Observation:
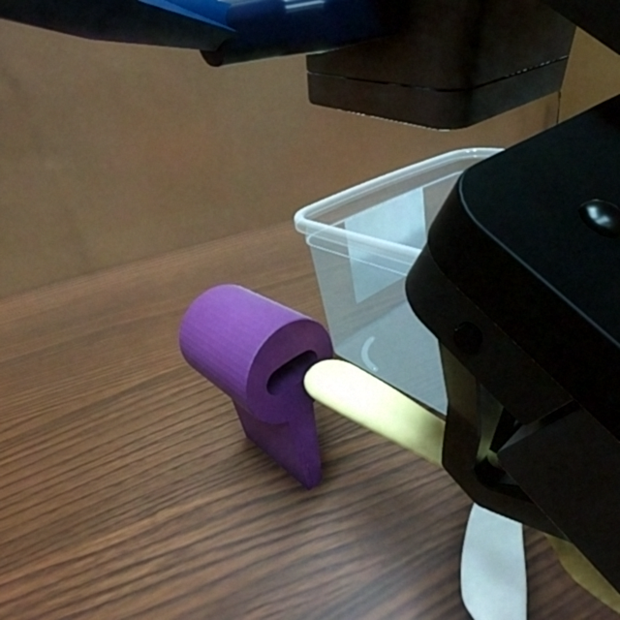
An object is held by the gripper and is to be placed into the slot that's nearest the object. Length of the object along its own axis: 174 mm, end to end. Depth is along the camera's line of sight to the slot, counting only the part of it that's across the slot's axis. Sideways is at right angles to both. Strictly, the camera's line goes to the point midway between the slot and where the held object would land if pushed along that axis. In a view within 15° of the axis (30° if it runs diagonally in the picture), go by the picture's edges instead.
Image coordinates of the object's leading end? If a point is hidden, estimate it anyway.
(313, 370)
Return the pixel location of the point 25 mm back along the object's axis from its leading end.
(357, 395)
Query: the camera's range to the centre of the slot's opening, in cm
18.1 cm
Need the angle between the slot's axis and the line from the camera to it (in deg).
48
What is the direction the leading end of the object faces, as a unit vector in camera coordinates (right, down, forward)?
[-0.65, -0.28, 0.71]
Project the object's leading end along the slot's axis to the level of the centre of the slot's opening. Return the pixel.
(309, 367)
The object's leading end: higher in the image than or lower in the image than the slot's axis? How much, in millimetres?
5.0 mm higher
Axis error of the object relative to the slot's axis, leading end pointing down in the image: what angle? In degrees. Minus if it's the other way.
0
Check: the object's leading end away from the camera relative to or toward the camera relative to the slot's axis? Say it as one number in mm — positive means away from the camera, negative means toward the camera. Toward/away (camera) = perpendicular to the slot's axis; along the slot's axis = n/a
7.4
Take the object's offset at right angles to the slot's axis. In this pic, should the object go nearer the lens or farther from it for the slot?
Nearer
